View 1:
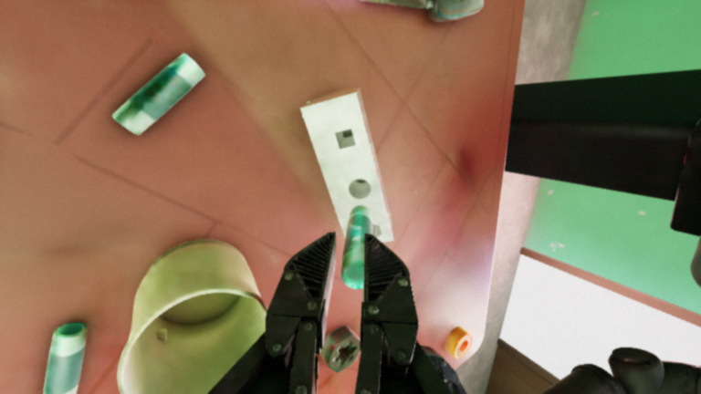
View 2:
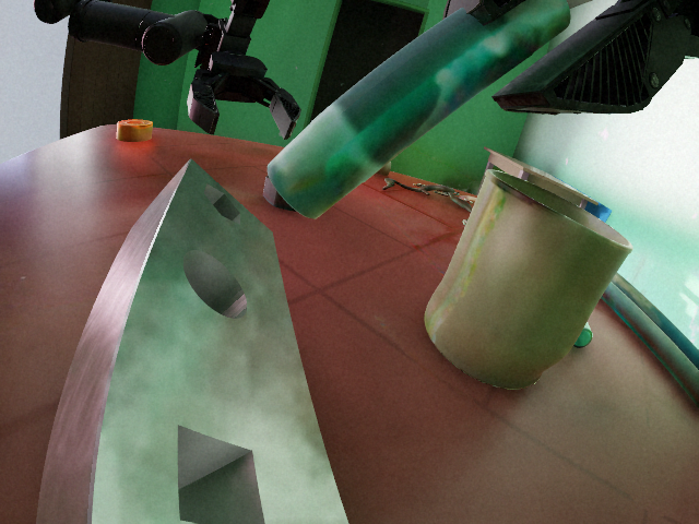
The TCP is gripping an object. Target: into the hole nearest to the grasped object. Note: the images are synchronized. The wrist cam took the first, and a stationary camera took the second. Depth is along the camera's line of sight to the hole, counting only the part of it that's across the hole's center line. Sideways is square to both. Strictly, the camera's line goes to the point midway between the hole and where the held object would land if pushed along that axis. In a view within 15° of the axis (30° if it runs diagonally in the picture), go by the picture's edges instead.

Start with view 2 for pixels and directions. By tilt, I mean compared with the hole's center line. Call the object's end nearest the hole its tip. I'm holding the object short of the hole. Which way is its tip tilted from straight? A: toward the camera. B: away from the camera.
B

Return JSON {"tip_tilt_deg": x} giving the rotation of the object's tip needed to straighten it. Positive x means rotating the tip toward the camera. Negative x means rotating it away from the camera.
{"tip_tilt_deg": 8}

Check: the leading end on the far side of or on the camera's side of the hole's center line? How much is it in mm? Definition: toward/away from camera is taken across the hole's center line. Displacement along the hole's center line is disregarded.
Far side, 12 mm

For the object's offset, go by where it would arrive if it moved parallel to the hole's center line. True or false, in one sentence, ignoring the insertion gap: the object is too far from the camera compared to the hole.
True, it is too far from the camera.
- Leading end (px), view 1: (360, 215)
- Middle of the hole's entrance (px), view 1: (359, 189)
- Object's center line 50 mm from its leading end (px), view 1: (359, 241)
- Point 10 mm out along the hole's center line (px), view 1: (359, 193)
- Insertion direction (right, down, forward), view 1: [0.08, -0.45, 0.89]
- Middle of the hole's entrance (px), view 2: (216, 283)
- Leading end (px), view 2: (291, 192)
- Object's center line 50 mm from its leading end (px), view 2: (437, 73)
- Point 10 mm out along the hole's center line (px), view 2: (242, 258)
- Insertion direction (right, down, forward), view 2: [-0.77, 0.62, 0.15]
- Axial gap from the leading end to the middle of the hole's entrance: 28 mm
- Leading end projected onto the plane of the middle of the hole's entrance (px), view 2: (220, 258)
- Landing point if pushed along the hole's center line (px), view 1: (362, 200)

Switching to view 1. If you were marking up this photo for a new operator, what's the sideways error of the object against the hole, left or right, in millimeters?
Right, 4 mm

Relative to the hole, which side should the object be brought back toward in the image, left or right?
Left
